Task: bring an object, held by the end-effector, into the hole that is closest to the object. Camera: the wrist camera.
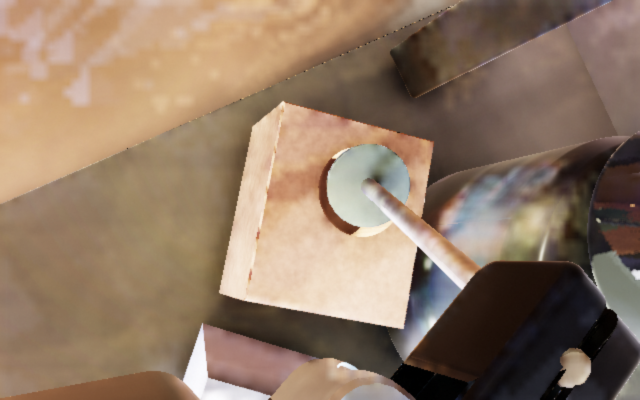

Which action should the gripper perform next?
Tilt the object's back end 13° up in the image and 14° farther from the camera, pivoting on its leading end. Move the object 1.4 mm down in the image and 1.6 mm farther from the camera. Then guide it straight in.
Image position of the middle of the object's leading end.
(367,185)
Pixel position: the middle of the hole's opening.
(361,191)
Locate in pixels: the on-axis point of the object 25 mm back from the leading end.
(385,201)
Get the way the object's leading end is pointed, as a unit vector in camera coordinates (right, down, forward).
[-0.12, -0.19, 0.97]
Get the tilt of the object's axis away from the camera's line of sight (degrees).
15
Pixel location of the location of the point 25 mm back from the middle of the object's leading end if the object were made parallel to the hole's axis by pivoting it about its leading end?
(401,176)
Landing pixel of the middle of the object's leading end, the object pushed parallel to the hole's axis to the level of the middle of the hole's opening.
(355,188)
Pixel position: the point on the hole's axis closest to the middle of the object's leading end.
(373,188)
